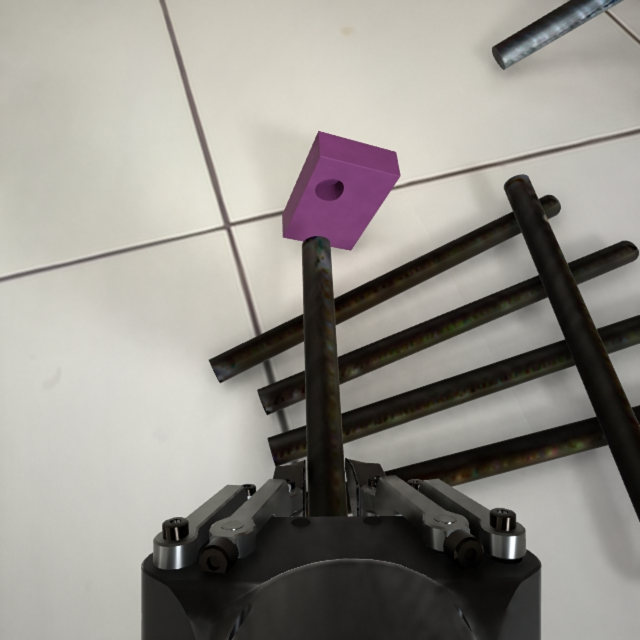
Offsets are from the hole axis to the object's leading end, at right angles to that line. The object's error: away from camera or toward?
Away from the camera.
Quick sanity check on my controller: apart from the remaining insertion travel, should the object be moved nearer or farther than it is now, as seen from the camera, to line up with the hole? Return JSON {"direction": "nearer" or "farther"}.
{"direction": "nearer"}
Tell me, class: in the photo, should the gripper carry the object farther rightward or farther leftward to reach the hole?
It should carry it farther rightward.
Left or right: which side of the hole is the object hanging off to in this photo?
left
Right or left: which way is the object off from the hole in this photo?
It's off to the left.
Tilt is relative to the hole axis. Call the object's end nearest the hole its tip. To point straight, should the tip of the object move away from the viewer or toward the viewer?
toward
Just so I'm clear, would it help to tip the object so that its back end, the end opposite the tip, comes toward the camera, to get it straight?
No
